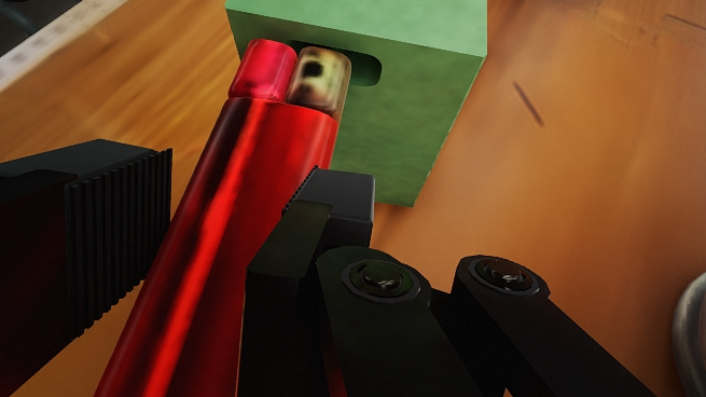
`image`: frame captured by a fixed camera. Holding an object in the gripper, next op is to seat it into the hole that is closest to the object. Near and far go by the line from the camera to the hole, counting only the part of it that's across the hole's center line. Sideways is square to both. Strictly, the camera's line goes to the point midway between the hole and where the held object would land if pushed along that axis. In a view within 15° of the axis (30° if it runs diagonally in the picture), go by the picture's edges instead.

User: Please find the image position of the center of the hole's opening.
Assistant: (331, 65)
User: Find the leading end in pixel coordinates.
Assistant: (302, 59)
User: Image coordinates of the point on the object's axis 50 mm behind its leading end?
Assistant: (220, 299)
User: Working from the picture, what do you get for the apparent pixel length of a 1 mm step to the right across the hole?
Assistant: 4.7
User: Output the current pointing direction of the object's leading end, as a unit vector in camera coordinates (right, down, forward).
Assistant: [0.09, -0.82, 0.57]
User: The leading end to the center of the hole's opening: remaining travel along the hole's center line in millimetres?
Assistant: 1 mm
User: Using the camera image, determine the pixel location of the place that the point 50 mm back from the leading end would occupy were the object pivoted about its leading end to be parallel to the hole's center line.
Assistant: (228, 306)
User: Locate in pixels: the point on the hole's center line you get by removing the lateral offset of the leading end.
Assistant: (330, 68)
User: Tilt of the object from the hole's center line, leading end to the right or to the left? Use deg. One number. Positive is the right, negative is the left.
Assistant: 1
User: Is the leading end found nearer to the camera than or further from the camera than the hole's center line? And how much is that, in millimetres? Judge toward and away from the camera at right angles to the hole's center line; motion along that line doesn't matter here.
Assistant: 0 mm
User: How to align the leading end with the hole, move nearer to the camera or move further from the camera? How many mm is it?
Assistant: 0 mm
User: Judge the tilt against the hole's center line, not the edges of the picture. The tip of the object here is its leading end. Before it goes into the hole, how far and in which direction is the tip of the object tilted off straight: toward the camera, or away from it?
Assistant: 6° away from the camera
